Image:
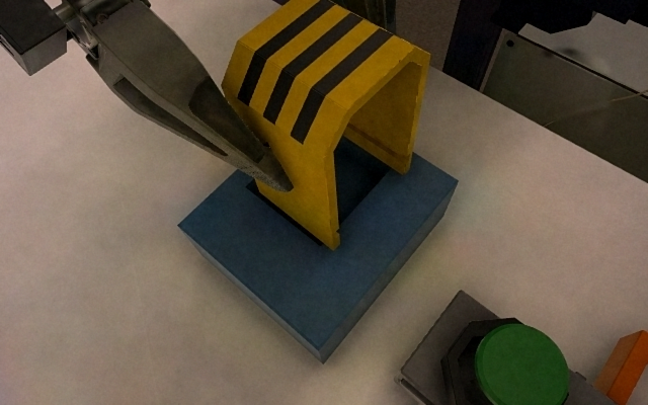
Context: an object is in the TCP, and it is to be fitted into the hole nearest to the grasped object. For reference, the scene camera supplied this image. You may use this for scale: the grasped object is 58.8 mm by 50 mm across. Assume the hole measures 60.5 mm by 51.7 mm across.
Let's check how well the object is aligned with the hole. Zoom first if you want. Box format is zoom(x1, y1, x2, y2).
zoom(210, 0, 560, 350)
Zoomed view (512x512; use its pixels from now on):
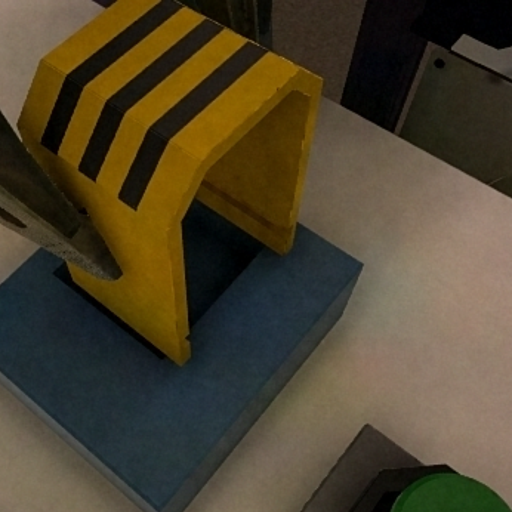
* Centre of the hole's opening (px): (162, 255)
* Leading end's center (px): (182, 264)
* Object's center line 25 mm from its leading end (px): (179, 222)
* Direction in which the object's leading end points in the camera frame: [0.06, 0.49, 0.87]
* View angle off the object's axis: 32 deg
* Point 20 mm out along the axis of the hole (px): (159, 224)
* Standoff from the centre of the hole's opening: 2.9 mm
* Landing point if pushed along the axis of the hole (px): (182, 268)
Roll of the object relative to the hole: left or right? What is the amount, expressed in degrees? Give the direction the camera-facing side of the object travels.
1 deg left
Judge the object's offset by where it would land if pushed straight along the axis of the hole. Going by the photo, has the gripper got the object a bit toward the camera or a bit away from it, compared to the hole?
A bit toward the camera, 5.8 mm.
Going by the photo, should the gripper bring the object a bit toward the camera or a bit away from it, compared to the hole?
A bit away from the camera, 5.8 mm.
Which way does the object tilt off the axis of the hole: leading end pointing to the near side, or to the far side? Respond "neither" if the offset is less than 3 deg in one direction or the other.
neither
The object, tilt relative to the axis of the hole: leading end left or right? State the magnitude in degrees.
1 deg right
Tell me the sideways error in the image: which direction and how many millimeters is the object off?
Right, 6.7 mm
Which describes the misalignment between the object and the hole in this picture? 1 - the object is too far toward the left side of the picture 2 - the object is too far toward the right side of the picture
2
